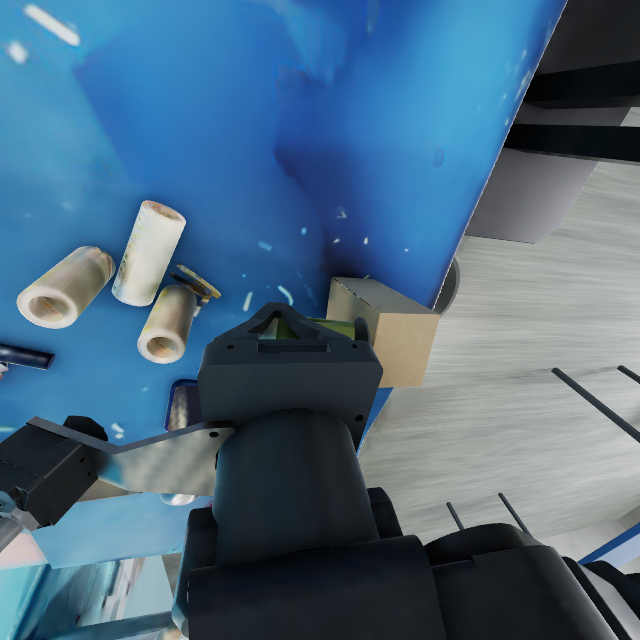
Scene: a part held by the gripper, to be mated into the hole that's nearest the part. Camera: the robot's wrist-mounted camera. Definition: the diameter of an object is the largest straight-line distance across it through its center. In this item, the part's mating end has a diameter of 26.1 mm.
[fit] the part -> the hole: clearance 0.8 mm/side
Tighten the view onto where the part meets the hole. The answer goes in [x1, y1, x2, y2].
[240, 260, 390, 410]
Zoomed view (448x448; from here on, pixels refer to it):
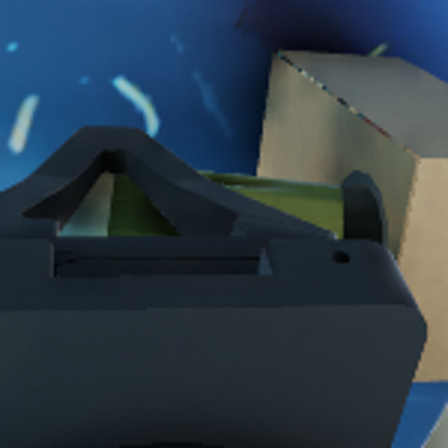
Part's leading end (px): [331, 241]
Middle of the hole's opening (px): [356, 242]
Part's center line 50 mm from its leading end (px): [113, 219]
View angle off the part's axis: 80°
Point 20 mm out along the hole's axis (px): [271, 242]
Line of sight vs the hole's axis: 66°
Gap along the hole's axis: 3.1 mm
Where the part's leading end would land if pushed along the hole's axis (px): [344, 241]
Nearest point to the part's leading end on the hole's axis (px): [343, 242]
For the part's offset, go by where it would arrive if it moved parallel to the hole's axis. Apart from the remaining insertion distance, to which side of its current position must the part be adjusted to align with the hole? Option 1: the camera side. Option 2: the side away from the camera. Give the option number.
1
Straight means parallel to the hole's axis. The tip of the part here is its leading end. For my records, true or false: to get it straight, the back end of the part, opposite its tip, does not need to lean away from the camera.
True
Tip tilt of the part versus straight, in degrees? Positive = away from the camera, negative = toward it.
-13°
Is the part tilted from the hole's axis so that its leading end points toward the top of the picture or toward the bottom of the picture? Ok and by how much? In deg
Down, 6°
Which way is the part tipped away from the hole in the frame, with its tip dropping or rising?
dropping
